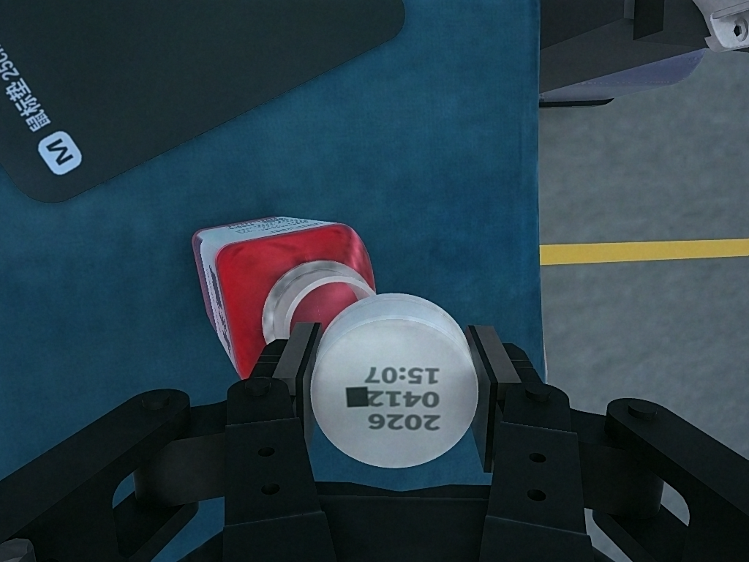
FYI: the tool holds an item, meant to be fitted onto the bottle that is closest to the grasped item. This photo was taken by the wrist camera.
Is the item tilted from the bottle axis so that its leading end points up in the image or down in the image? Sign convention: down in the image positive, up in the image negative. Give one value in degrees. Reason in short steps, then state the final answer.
Leading end at (393, 366)
10 mm back along its center line: (393, 383)
If it were straight, that would be at (409, 377)
The difference has a component of 6.1 px down in the image
At about 3.97 px/mm, that's 6.1 / 3.97 = 1.5 mm
Its rear end leans asin(1.5 / 10) = 9° that way, so its leading end points up in the image
Answer: -9
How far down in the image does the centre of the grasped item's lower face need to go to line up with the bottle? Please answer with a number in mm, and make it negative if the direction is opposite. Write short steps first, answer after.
Leading end at (393, 366), bottle at (336, 329)
Gap along the axis ≈ 35.5 mm
Pushed straight on, it lands at (349, 337)
Its miss has a component of 8.9 px down in the image
Scale that way ≈ 3.11 px/mm
Offset = 8.9 / 3.11 = 2.9 mm
Answer: -2.9
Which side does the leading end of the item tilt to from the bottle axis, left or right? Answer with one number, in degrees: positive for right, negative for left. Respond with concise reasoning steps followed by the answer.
Leading end at (393, 366)
10 mm back along its center line: (393, 383)
If it were straight, that would be at (409, 377)
The difference has a component of 14.1 px left
At about 3.79 px/mm, that's 14.1 / 3.79 = 3.7 mm
Its rear end leans asin(3.7 / 10) = 22° that way, so its leading end points right
Answer: +22
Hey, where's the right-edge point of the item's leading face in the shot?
(470, 371)
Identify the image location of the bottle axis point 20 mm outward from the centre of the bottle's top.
(358, 343)
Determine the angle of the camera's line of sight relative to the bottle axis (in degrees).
21°
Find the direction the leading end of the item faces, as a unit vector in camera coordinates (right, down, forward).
[0.02, -0.28, 0.96]
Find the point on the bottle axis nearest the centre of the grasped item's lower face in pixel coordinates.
(378, 357)
